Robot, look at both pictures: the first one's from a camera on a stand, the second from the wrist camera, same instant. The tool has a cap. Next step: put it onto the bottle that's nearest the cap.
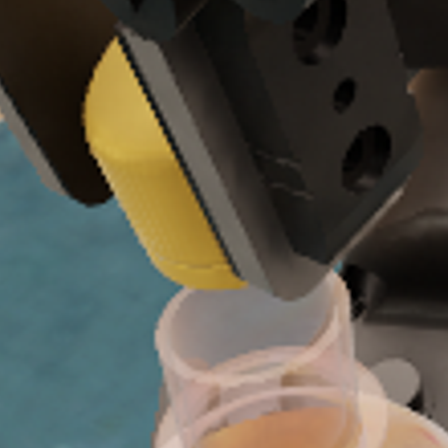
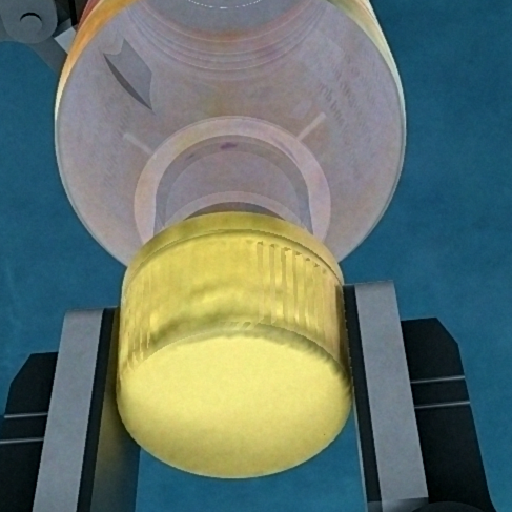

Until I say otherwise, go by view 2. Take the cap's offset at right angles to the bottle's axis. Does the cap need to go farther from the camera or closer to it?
Farther from the camera, by 4.5 mm.
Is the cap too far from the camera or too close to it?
Too close to the camera, by 4.5 mm.
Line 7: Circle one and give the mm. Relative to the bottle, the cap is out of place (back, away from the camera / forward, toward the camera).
Forward, toward the camera, 4.5 mm
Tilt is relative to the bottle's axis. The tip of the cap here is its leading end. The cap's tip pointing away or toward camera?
toward
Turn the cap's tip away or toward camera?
away
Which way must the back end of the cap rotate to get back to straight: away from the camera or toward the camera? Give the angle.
Toward the camera, 14°
